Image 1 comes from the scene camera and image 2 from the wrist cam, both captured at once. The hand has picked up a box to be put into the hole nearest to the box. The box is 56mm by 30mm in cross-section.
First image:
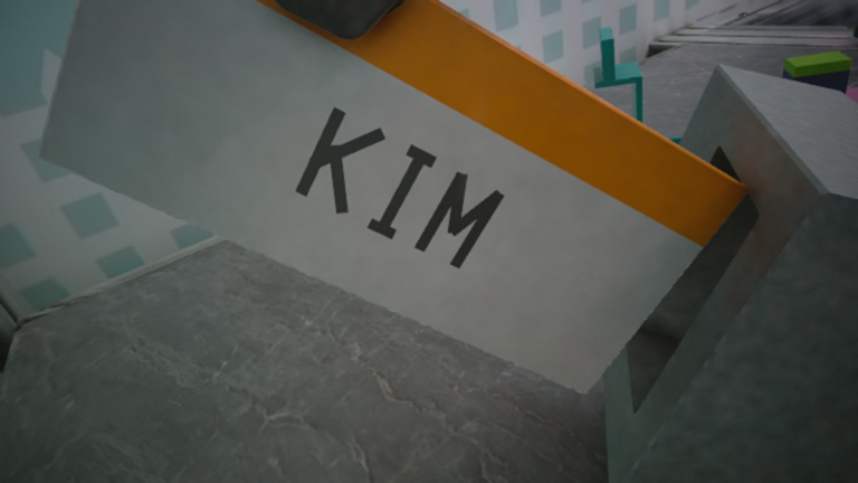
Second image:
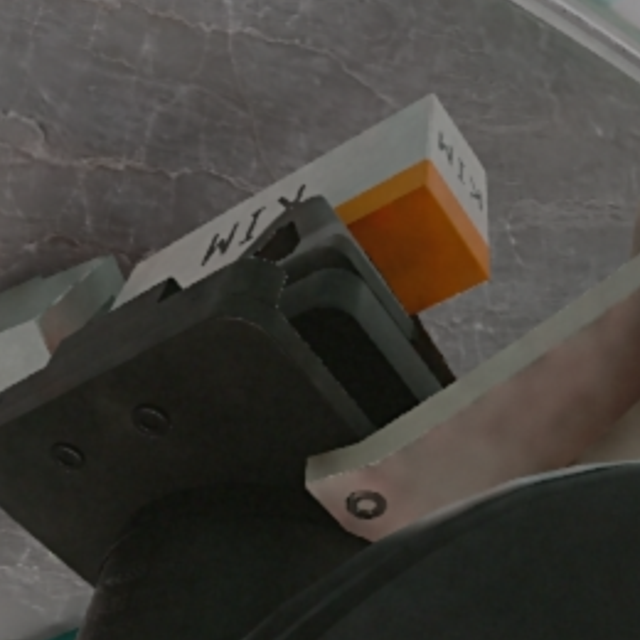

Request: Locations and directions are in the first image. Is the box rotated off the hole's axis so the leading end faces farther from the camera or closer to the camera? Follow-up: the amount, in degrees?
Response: 19° farther
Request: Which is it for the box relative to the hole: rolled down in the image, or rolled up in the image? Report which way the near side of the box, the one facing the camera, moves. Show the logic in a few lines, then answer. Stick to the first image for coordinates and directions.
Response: Across its leading end, its midline runs from (567, 358) to (710, 169)
Matched to the hole, that would run from (561, 339) to (726, 182)
So it's rolled about 15° up in the image
Final answer: Up
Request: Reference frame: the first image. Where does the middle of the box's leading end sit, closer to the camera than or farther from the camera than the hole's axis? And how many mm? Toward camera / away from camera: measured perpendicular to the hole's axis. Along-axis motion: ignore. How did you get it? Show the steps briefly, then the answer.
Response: The first image: leading end at (633, 270), hole at (675, 283)
The second image: leading end at (137, 344), hole at (112, 362)
Let g be the gap along the axis, d the offset away from the first image's camera, and s the offset downward in the first image
s ≈ -0.5 mm
In the first image it looks 9.4 mm out along the axis: 0.94 g + 0.34 d = 9.4
In the second image it looks -2.7 mm across the axis (down is positive): 0.69 d - 0.72 s = -2.7
Solving: g = 11.6 mm, d = -4.4 mm
Final answer: 4.4 mm closer
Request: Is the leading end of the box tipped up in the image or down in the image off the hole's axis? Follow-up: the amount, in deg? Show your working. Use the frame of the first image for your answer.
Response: Leading end at (633, 270)
50 mm back along its center line: (450, 176)
If it were straight, that would be at (431, 216)
The difference has a component of 40.3 px up in the image
At about 4.33 px/mm, that's 40.3 / 4.33 = 9.3 mm
Its back end leans asin(9.3 / 50) = 11° that way, so its leading end points down in the image
Final answer: 11° down
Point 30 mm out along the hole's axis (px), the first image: (554, 251)
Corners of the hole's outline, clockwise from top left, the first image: (719, 144), (760, 215), (633, 416), (623, 325)
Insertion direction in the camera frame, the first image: [0.96, 0.26, -0.11]
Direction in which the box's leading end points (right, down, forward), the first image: [0.88, 0.42, 0.23]
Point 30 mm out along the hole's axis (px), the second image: (193, 333)
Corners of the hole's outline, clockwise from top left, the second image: (113, 293), (150, 375), (112, 444), (65, 345)
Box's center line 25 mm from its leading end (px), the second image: (192, 316)
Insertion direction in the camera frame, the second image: [-0.91, 0.34, 0.23]
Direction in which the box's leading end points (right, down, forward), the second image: [-0.73, 0.39, 0.56]
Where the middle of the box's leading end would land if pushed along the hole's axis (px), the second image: (106, 355)
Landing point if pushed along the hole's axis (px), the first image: (682, 283)
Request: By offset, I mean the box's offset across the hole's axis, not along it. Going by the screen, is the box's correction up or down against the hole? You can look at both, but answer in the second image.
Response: The correction is down on the screen.
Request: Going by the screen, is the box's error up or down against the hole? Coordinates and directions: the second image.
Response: The error is up on the screen.
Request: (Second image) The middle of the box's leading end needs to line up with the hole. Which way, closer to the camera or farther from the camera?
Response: Farther
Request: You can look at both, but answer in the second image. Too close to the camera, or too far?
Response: Too close.
